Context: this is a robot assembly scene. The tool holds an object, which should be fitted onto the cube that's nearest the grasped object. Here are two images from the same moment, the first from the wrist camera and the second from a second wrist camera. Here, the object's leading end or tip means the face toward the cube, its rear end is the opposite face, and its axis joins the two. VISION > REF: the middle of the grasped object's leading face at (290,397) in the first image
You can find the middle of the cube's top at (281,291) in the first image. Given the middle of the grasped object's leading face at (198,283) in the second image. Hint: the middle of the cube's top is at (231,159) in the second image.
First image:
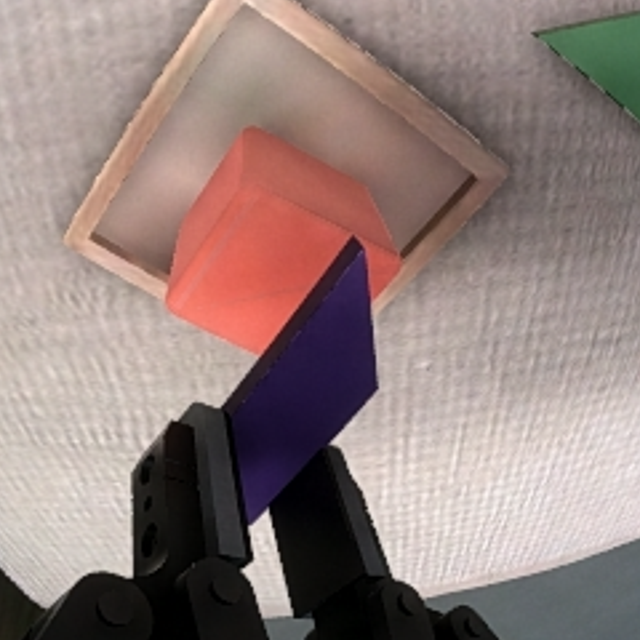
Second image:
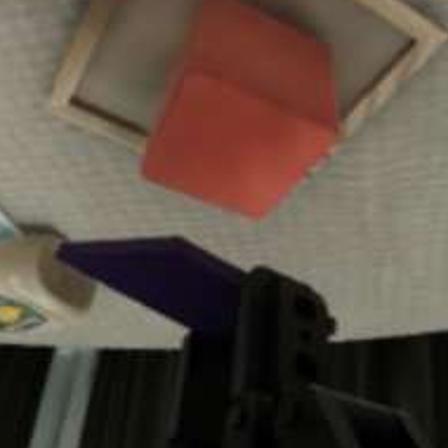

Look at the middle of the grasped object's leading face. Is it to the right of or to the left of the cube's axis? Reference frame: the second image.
left
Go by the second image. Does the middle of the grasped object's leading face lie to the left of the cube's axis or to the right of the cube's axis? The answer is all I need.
left
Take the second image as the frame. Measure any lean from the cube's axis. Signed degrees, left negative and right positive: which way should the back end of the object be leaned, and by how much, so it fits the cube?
+6°
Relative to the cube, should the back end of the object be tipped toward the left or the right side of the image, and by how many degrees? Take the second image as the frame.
Toward the right side, 6 degrees
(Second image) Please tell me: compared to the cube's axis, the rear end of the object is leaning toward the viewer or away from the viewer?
toward
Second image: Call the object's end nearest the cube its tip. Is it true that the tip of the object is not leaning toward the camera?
Yes
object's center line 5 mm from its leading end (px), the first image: (296,412)
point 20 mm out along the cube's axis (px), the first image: (284,336)
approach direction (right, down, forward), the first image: [-0.04, -0.48, 0.88]
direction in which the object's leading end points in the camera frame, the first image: [-0.23, -0.41, 0.88]
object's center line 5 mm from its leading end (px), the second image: (194,297)
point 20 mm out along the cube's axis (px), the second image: (227,206)
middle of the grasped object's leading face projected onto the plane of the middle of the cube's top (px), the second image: (213,159)
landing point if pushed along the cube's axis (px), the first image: (282,274)
